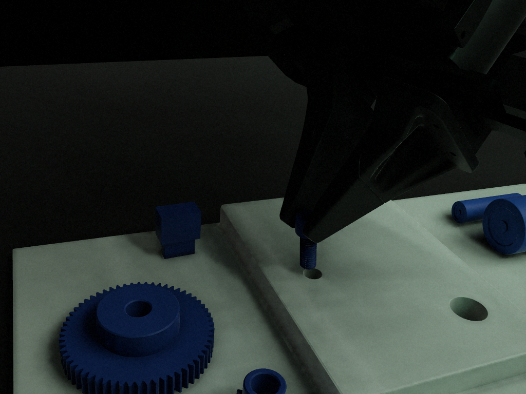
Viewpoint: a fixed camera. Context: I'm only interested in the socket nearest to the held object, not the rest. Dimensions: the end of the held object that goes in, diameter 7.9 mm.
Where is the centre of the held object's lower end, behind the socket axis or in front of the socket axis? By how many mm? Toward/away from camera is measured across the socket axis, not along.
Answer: in front, 1 mm
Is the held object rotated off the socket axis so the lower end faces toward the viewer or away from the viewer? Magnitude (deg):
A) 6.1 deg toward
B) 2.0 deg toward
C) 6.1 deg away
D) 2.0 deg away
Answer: C
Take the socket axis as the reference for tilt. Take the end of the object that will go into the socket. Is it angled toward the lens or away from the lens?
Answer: Away from the lens
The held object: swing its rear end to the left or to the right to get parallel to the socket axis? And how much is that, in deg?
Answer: right, 5.7 deg
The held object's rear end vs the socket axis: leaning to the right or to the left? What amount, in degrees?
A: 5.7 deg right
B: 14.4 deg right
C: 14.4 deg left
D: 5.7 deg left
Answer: D
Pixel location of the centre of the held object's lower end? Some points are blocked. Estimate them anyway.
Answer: [307, 264]
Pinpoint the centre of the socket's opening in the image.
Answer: [312, 273]
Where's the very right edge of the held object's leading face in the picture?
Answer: [316, 265]
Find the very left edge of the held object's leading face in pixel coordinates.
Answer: [299, 263]
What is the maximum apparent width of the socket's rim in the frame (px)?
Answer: 19 px
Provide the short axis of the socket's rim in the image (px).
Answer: 11 px
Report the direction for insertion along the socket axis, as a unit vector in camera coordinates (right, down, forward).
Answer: [-0.08, 0.88, 0.47]
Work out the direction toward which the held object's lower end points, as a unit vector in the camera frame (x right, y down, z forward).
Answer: [0.03, 0.84, 0.55]
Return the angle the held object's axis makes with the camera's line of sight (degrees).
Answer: 49.8 deg
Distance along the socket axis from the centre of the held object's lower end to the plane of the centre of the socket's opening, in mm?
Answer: 5 mm
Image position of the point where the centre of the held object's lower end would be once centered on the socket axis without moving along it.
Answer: [313, 264]
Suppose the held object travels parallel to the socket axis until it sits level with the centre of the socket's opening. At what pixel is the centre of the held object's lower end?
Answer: [306, 273]
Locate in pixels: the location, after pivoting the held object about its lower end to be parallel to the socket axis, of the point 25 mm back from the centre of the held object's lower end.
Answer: [314, 219]
